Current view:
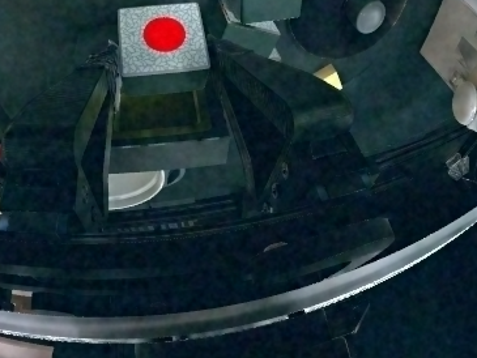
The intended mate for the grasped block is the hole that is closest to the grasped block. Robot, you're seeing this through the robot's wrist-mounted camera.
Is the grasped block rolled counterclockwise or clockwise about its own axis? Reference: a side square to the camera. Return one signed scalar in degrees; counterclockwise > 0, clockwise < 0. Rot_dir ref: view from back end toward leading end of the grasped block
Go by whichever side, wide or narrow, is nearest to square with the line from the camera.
8.1
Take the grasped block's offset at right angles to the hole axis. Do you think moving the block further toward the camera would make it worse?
No
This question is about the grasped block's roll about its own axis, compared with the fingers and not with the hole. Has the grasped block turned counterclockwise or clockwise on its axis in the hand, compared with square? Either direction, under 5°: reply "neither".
neither
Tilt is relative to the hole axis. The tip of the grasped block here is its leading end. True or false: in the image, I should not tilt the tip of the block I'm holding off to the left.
True
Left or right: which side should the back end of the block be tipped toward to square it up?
Left
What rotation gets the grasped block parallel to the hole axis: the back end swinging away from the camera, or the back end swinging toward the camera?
Away
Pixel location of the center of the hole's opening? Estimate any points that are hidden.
(156, 97)
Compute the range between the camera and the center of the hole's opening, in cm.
15.5 cm
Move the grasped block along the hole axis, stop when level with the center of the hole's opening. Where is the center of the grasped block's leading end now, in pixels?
(163, 81)
